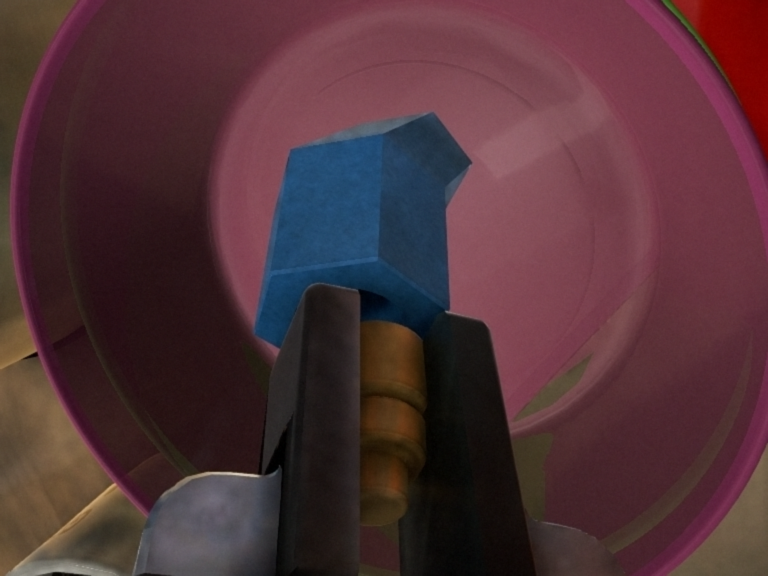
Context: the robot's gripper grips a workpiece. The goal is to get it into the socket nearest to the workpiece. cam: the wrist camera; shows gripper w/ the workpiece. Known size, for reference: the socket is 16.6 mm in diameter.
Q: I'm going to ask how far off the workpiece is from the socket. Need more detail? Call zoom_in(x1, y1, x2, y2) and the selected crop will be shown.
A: zoom_in(260, 206, 630, 576)
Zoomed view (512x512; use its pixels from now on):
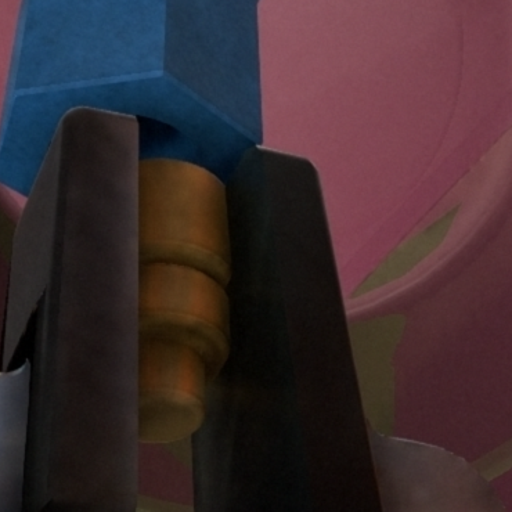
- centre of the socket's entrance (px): (122, 163)
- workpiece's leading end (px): (157, 207)
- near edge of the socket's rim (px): (124, 113)
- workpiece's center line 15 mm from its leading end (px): (157, 330)
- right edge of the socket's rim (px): (201, 167)
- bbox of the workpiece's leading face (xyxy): [83, 155, 232, 255]
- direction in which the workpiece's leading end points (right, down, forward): [-0.01, -0.68, 0.73]
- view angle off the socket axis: 54 degrees
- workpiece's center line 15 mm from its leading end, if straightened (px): (152, 342)
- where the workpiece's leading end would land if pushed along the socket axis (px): (159, 164)
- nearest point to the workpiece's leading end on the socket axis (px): (120, 206)
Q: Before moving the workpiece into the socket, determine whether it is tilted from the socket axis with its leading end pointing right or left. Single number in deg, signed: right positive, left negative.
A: -1
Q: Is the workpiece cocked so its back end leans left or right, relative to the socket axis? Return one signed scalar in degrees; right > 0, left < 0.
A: +1
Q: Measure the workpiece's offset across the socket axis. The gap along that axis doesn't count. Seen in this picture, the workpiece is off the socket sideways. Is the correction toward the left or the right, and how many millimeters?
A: Toward the left, 3.9 mm
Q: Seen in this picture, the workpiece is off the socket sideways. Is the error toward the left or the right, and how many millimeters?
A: Toward the right, 3.9 mm
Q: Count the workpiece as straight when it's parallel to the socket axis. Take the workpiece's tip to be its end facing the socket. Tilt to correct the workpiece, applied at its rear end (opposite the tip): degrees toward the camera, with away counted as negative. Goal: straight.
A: -8°
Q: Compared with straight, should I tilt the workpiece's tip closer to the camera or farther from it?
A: Closer to the camera.
